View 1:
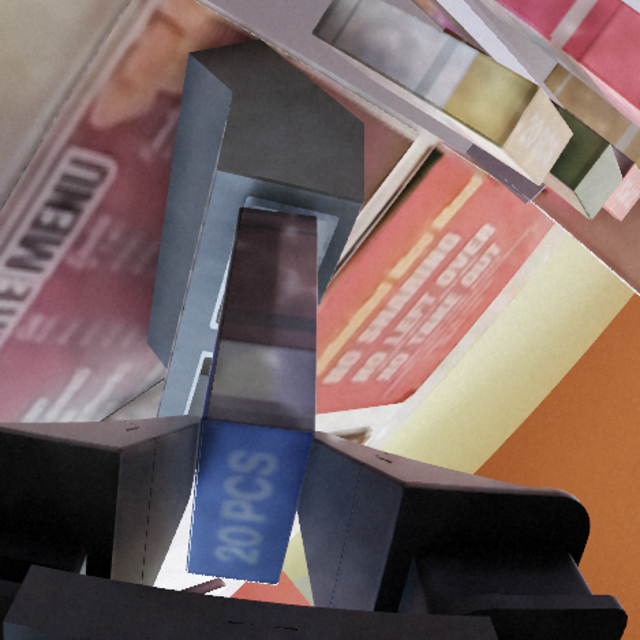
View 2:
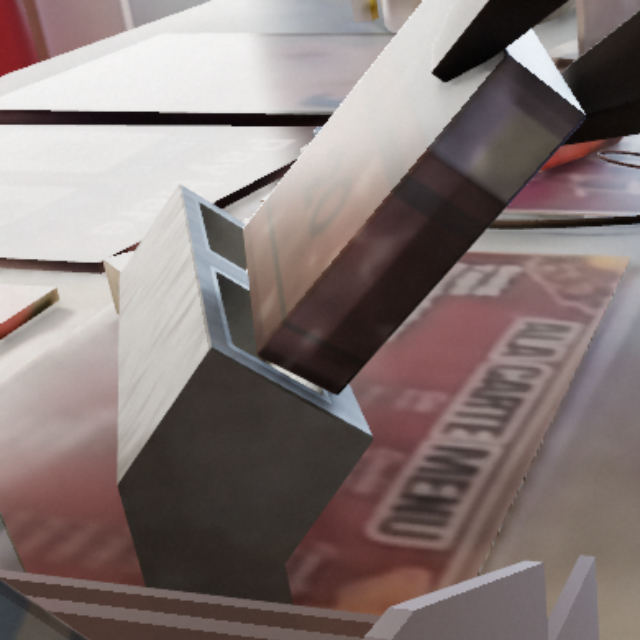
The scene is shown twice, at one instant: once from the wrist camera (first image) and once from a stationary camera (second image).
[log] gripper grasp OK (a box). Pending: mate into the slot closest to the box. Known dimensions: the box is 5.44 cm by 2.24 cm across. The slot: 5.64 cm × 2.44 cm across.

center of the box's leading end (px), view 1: (267, 290)
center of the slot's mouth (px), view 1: (269, 277)
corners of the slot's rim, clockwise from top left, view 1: (249, 204), (332, 223), (285, 338), (214, 323)
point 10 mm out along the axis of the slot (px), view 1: (266, 302)
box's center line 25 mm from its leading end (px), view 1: (262, 341)
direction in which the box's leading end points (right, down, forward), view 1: [0.11, -0.46, 0.88]
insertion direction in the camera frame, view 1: [0.14, -0.66, 0.73]
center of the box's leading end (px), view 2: (288, 308)
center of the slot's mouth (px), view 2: (266, 329)
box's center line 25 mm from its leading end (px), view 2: (350, 233)
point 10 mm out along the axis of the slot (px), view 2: (289, 296)
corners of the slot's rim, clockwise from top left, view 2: (214, 270), (293, 316), (325, 396), (232, 344)
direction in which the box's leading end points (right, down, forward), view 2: [-0.65, 0.67, 0.35]
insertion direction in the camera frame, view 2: [-0.58, 0.80, 0.15]
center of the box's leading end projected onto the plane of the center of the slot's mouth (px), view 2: (269, 334)
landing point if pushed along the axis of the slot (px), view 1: (269, 270)

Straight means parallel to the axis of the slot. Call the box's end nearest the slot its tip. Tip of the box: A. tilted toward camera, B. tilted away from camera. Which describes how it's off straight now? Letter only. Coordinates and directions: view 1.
B

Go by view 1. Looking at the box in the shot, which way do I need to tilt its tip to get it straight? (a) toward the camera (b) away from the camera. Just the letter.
a

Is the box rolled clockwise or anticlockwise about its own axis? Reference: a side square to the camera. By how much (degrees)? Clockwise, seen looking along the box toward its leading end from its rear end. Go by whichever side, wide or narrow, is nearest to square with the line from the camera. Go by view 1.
2° clockwise

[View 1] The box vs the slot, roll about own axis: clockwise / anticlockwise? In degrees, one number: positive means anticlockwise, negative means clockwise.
7

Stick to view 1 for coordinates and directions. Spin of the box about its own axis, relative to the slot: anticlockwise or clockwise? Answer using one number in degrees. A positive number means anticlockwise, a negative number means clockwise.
7

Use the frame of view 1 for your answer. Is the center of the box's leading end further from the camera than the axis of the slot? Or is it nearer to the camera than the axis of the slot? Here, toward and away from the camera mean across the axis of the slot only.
nearer

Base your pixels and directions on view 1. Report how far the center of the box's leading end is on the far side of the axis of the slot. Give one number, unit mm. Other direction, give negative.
-3.3

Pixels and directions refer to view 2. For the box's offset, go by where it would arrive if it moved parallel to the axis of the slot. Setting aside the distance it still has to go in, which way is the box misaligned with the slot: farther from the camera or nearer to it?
Nearer
